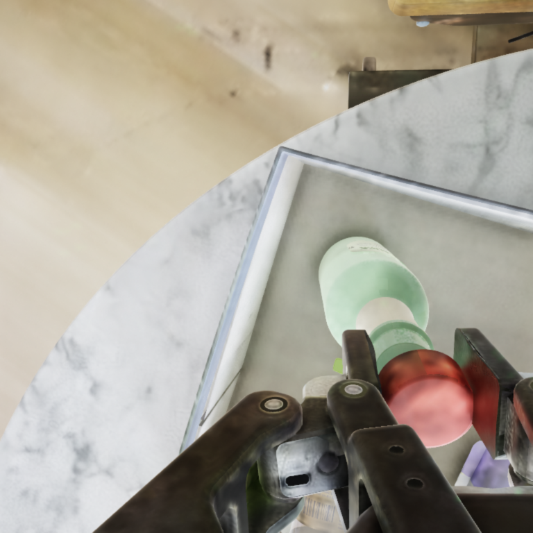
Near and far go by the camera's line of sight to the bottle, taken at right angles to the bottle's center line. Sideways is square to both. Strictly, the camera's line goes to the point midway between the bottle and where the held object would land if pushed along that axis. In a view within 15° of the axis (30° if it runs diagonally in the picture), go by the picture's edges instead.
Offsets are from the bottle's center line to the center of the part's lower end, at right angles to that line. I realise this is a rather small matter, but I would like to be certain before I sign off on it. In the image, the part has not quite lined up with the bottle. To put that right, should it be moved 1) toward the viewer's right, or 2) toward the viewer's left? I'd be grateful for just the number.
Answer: 2
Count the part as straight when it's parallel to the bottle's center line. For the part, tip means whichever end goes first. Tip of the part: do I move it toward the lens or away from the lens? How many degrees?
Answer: Away from the lens, 15.4°
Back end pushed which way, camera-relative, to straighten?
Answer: Toward the camera.
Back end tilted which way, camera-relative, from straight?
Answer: Away from the camera.
